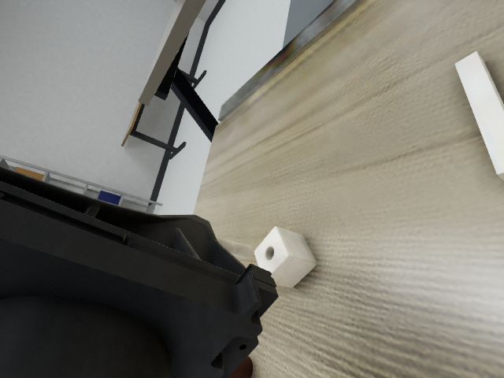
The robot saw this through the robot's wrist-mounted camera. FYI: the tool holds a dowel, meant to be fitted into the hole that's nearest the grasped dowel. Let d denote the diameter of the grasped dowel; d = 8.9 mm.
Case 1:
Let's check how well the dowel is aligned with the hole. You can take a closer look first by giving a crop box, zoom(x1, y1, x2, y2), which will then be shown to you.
zoom(190, 200, 290, 300)
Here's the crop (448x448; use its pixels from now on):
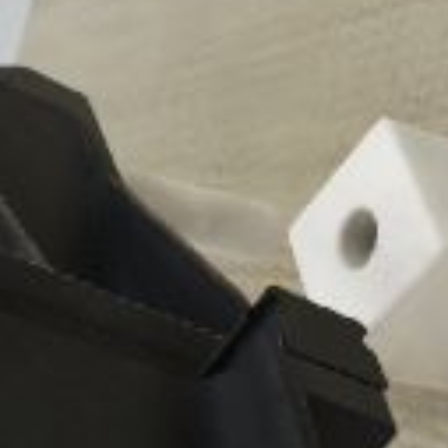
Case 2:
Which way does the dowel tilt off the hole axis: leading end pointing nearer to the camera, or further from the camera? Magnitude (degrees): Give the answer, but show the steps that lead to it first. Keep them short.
Leading end at [263, 233]
20 mm back along its center line: [164, 210]
If it were straight, that would be at [151, 205]
The difference has a component of 11.7 px nearer to the camera
At about 3.14 px/mm, that's 11.7 / 3.14 = 3.7 mm
Its back end leans asin(3.7 / 20) = 11° that way, so its leading end points further from the camera
Final answer: Further, 11 degrees
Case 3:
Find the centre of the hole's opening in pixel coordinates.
[354, 237]
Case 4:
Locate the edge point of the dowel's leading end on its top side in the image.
[269, 204]
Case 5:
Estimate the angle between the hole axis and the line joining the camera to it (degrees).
53 degrees
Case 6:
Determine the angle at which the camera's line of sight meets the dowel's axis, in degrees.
47 degrees
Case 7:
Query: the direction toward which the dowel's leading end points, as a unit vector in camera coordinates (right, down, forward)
[0.70, 0.32, 0.64]
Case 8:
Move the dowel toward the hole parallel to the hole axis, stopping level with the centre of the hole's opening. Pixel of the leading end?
[341, 253]
